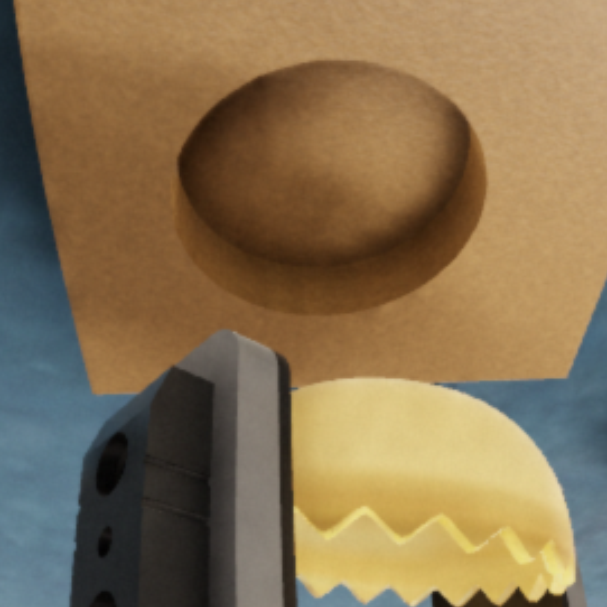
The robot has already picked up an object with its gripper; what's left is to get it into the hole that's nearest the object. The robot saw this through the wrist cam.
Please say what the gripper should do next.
Swing the object's tail end 13 deg right and 16 deg towards the camera, pivoting on its leading end. Move the object 4 mm left and 7 mm towards the camera. Then guide it straight in.
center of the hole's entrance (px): (330, 202)
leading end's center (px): (391, 414)
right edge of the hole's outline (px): (487, 180)
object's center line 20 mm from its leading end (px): (379, 568)
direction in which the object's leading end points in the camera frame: [0.07, -0.91, 0.40]
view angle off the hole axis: 37 deg
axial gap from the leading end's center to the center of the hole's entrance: 37 mm
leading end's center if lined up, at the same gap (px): (355, 385)
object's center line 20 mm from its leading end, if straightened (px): (416, 551)
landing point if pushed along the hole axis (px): (359, 232)
